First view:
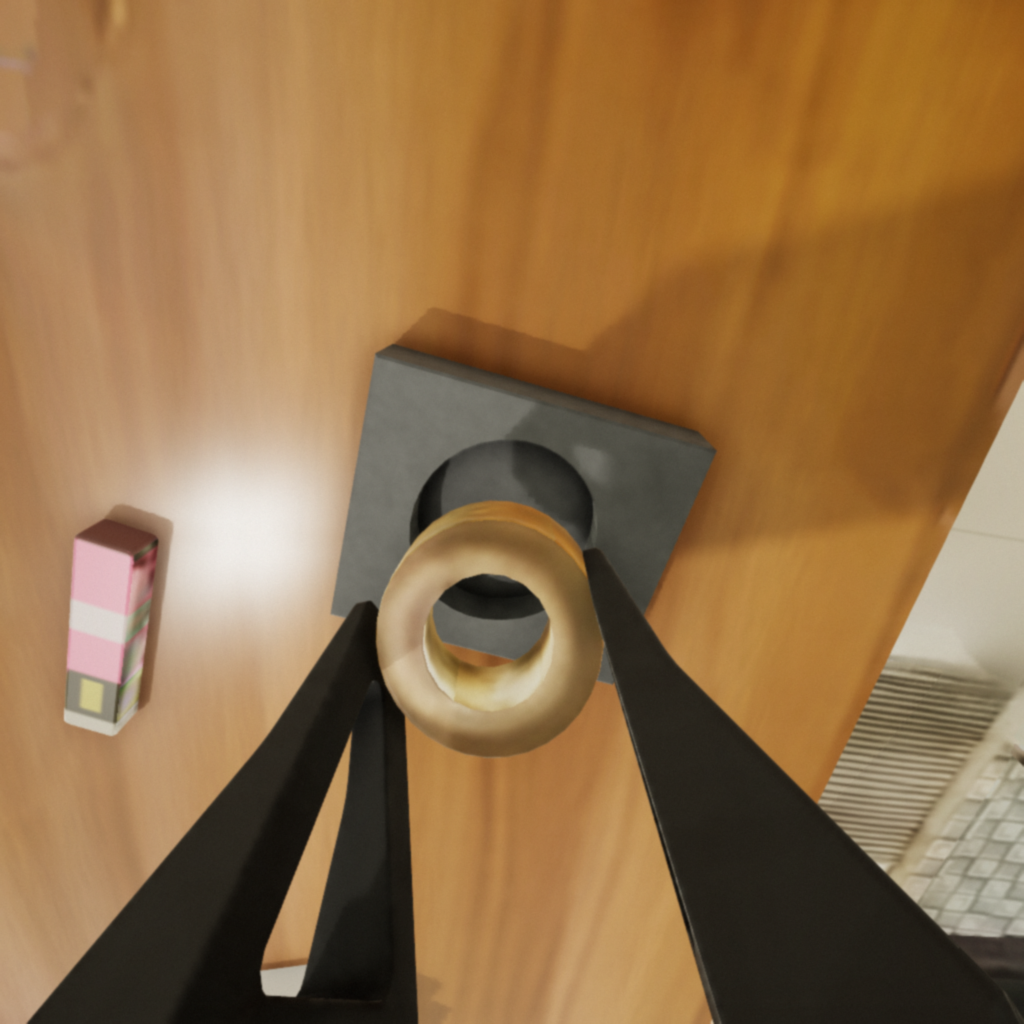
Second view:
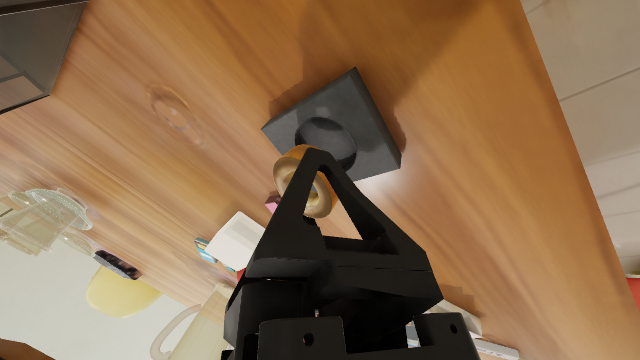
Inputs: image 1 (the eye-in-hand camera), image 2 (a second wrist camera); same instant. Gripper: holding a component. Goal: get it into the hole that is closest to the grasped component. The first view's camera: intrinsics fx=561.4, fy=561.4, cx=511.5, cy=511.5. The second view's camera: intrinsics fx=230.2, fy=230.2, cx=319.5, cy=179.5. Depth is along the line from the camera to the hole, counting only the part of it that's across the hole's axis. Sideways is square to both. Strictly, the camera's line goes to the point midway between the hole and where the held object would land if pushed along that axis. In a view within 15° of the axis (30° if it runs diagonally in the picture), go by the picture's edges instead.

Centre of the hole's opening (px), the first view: (501, 536)
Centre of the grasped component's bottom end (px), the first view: (489, 608)
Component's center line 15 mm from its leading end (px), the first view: (480, 639)
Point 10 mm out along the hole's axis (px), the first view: (499, 554)
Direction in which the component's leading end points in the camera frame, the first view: [0.08, -0.20, 0.98]
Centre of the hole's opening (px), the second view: (324, 148)
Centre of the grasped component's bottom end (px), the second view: (313, 176)
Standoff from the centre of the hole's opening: 29 mm
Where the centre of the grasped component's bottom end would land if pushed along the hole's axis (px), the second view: (326, 151)
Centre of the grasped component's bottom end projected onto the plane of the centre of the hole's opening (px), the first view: (498, 545)
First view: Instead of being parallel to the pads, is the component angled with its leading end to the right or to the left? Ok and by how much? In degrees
0°
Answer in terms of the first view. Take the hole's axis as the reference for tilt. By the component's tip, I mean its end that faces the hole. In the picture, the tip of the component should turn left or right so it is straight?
left
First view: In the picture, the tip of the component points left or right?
right
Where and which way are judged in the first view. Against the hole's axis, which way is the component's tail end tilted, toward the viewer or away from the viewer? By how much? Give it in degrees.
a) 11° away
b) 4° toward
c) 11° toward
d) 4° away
c
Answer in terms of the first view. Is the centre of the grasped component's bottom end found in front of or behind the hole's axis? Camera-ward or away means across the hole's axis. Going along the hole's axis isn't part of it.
Behind
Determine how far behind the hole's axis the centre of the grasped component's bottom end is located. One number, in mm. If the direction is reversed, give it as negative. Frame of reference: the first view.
3
